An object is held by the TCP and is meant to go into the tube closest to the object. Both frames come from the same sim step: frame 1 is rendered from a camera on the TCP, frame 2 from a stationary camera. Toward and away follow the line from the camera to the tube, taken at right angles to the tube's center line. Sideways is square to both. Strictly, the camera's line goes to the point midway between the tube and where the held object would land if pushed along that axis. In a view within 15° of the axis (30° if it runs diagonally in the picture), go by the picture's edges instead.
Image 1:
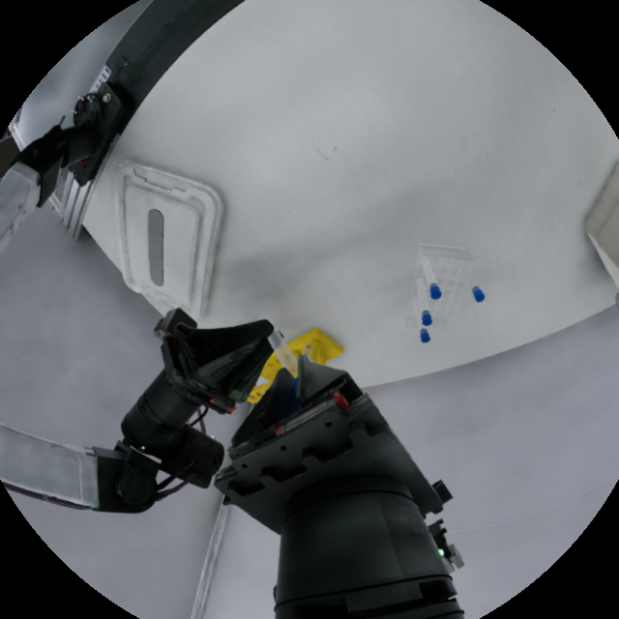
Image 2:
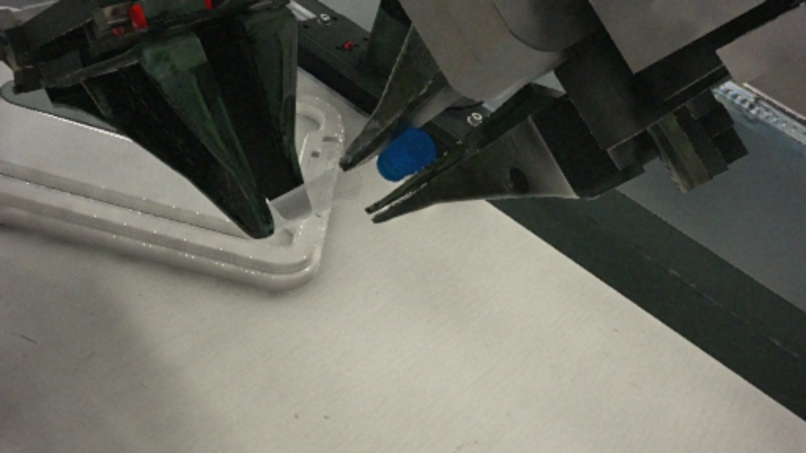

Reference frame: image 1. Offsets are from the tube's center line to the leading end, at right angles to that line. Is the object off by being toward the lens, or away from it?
Toward the lens, 5.9 mm.
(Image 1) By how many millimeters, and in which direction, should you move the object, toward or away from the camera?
5.9 mm away from the camera
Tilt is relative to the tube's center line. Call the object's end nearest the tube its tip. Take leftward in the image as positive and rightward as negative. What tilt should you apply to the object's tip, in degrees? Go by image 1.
8°
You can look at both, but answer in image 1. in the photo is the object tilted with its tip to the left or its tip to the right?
right
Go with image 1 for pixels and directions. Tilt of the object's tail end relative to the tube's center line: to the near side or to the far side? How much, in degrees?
4° to the near side
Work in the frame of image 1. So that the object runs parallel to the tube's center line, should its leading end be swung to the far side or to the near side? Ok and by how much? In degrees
4° to the near side
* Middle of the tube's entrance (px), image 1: (293, 370)
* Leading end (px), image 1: (300, 380)
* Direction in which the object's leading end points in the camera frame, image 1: [-0.30, -0.51, 0.81]
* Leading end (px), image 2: (388, 168)
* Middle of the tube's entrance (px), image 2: (347, 181)
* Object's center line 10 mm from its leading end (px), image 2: (406, 155)
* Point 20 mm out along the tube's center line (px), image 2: (381, 165)
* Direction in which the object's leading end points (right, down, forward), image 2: [-0.59, 0.35, 0.73]
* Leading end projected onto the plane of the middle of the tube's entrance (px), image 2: (362, 180)
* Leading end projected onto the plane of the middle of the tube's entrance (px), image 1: (291, 365)
